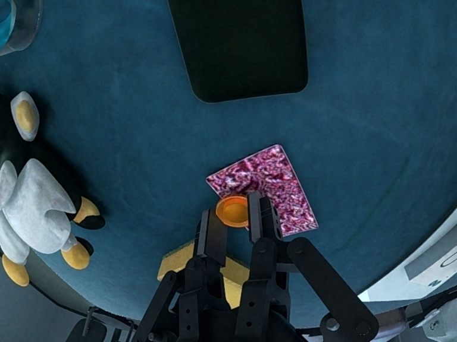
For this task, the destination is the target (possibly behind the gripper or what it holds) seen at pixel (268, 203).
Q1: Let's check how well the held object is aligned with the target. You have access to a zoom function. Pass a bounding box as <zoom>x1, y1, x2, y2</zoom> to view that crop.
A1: <zoom>100, 50, 340, 290</zoom>
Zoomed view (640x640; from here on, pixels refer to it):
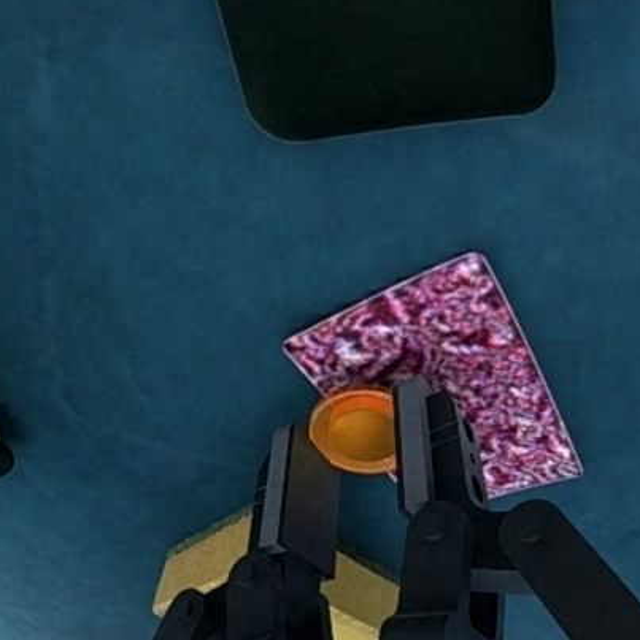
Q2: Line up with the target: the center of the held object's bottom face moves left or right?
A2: Right
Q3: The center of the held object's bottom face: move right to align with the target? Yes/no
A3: Yes
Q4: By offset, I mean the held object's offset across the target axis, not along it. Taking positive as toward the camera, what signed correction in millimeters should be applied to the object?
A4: -6.2 mm
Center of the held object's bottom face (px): (367, 423)
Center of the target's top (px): (448, 409)
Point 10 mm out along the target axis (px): (450, 435)
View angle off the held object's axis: 45 degrees
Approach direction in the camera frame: [0.09, -0.58, 0.81]
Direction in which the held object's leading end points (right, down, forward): [0.08, -0.58, 0.81]
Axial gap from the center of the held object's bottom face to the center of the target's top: 12.2 mm
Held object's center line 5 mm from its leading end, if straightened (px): (366, 437)
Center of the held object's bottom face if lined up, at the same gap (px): (450, 440)
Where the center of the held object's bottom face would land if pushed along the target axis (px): (370, 392)
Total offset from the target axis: 23.0 mm
